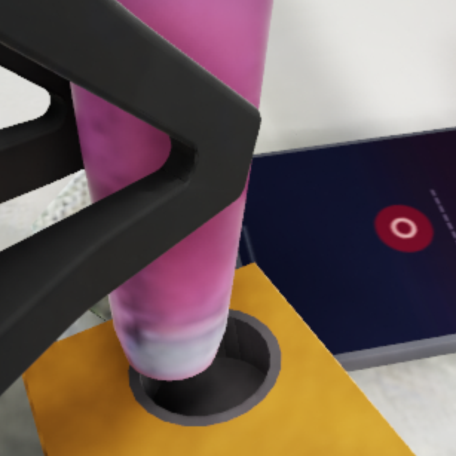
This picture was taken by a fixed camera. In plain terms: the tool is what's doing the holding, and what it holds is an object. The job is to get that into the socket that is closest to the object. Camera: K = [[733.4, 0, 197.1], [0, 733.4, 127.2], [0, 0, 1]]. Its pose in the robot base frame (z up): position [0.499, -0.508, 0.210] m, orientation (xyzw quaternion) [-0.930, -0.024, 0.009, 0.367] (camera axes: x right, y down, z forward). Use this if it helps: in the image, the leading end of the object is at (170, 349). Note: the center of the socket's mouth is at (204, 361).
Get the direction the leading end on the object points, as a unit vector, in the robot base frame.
[0.02, -0.41, -0.91]
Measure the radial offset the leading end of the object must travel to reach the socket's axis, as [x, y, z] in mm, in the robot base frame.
[5.7, 0.9, 0.7]
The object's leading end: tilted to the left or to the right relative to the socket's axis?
Left
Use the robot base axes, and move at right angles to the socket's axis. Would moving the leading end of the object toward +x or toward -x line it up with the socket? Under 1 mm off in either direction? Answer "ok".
+x
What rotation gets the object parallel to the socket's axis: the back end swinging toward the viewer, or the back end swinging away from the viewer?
Toward
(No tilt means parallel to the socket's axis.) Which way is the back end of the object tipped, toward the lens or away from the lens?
Away from the lens
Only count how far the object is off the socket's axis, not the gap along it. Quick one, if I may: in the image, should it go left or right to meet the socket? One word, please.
right
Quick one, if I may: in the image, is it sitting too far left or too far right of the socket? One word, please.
left
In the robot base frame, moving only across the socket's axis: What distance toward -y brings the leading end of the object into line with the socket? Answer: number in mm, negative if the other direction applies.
-0.9
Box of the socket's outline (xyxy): [139, 314, 270, 416]
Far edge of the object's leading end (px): (164, 320)
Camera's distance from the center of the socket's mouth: 14.8 cm
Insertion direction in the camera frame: [0.15, 0.87, 0.47]
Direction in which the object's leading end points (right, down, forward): [0.00, 0.92, 0.38]
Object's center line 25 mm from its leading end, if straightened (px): (147, 244)
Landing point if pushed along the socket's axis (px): (174, 366)
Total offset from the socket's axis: 5.8 mm
